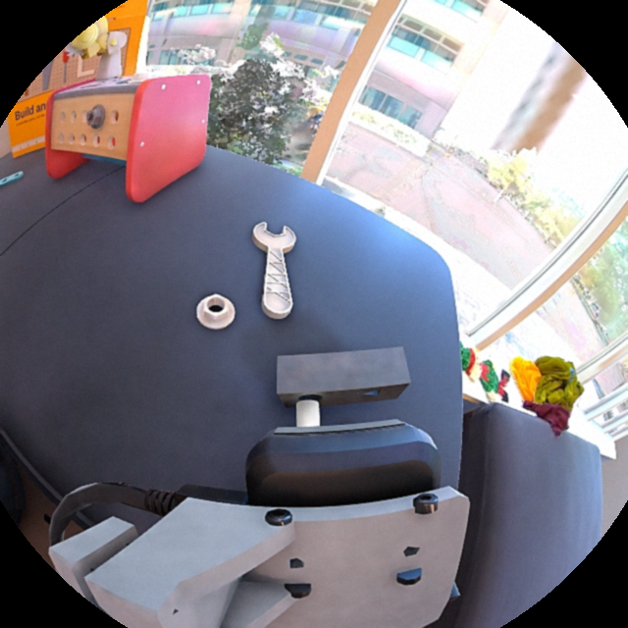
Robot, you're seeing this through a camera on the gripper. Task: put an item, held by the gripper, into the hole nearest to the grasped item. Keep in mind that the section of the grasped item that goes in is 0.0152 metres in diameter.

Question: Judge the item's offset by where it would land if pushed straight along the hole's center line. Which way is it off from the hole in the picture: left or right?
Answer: Left
